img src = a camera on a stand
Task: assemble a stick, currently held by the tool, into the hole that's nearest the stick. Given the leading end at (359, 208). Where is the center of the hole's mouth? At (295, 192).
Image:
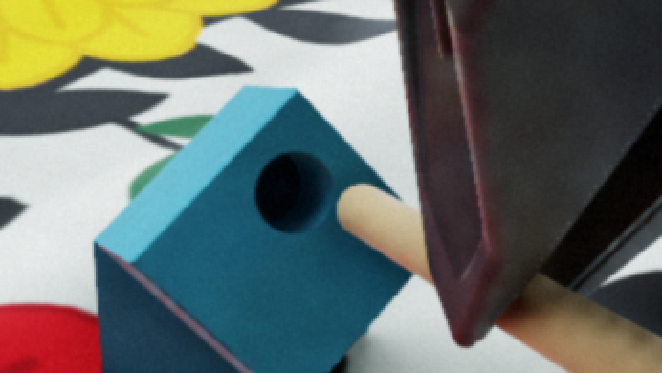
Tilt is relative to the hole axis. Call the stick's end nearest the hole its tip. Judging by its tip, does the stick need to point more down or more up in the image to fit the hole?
down
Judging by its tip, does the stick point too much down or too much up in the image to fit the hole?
up
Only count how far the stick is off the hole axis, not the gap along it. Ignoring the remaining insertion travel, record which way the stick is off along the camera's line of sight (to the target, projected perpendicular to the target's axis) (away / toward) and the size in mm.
Away, 9.8 mm
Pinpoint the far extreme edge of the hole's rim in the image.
(333, 202)
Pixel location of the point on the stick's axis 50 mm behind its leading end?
(512, 297)
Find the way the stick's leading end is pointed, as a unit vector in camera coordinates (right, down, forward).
[-0.46, -0.21, 0.86]
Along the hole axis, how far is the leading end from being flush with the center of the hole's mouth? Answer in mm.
1.9 mm
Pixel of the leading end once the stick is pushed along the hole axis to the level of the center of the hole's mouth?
(354, 206)
